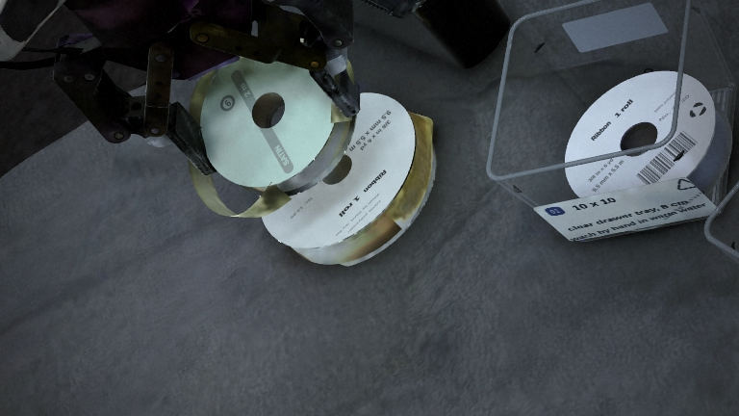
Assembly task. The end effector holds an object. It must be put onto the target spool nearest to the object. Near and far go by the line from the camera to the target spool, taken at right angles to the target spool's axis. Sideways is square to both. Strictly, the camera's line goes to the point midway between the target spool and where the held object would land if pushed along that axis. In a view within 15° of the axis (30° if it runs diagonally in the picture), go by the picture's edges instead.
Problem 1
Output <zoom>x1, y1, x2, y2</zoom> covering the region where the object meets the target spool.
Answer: <zoom>160, 10, 510, 360</zoom>
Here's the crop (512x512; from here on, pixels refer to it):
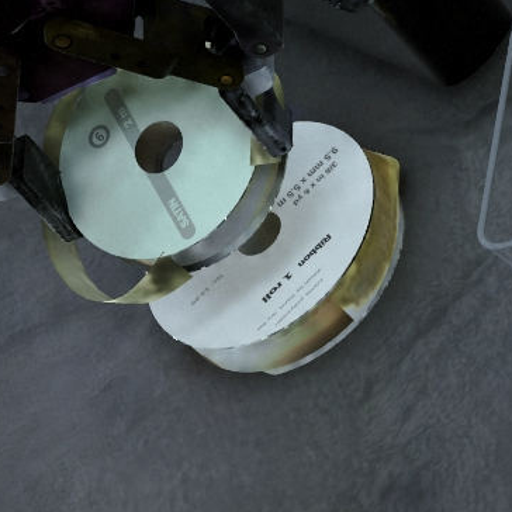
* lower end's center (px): (187, 164)
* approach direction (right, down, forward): [0.52, 0.54, 0.66]
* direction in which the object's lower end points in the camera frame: [0.48, 0.28, 0.83]
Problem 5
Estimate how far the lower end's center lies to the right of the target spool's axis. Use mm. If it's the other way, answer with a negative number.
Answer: -0.9
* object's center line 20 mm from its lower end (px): (158, 146)
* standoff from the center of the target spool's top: 45.9 mm
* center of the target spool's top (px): (256, 233)
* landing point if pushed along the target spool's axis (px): (255, 234)
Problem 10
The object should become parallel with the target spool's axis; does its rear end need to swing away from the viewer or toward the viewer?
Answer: away
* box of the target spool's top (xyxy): [145, 121, 372, 347]
